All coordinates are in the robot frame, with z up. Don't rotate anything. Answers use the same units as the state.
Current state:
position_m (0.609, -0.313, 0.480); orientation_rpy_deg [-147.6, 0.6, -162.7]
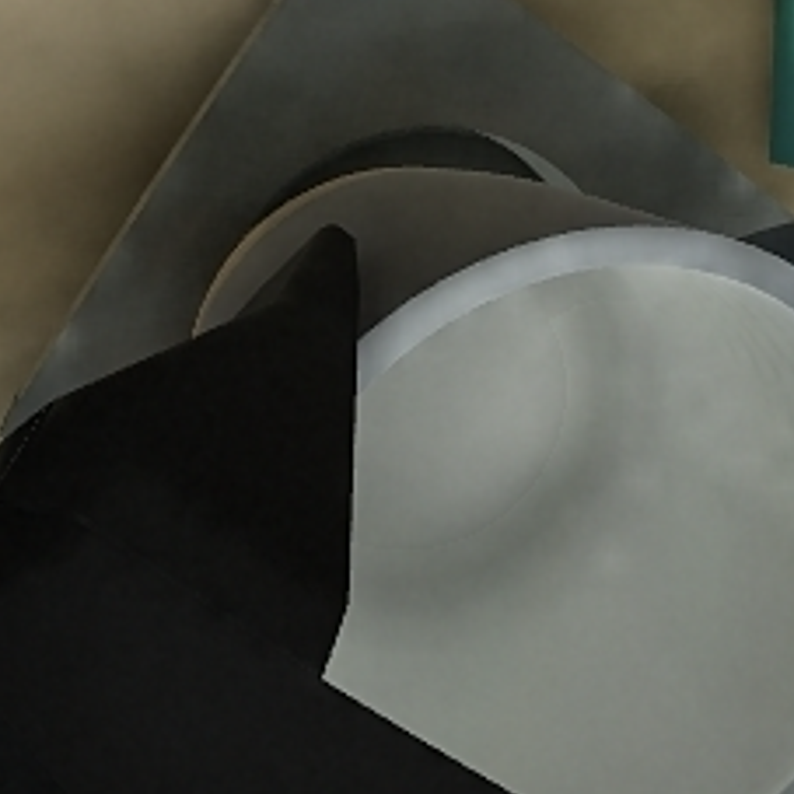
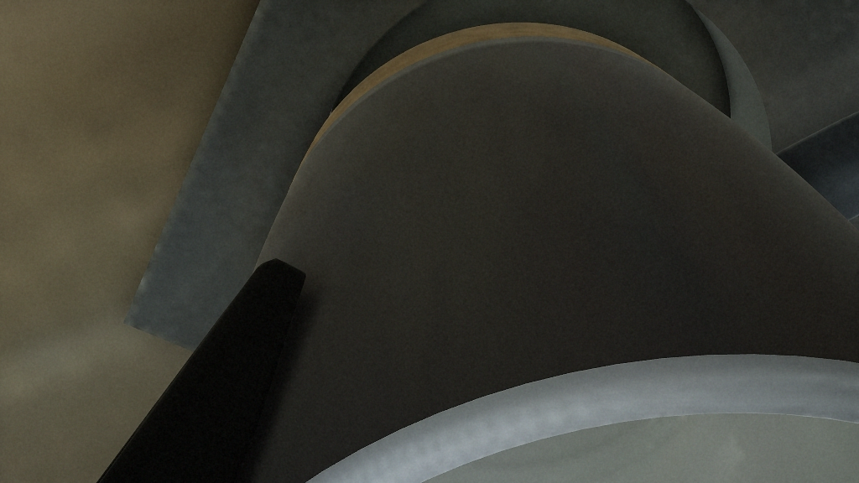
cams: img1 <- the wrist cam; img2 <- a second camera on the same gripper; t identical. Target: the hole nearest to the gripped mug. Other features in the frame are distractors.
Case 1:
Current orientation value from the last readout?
[-147.6, 0.6, -162.7]
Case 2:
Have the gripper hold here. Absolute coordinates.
(0.609, -0.313, 0.480)
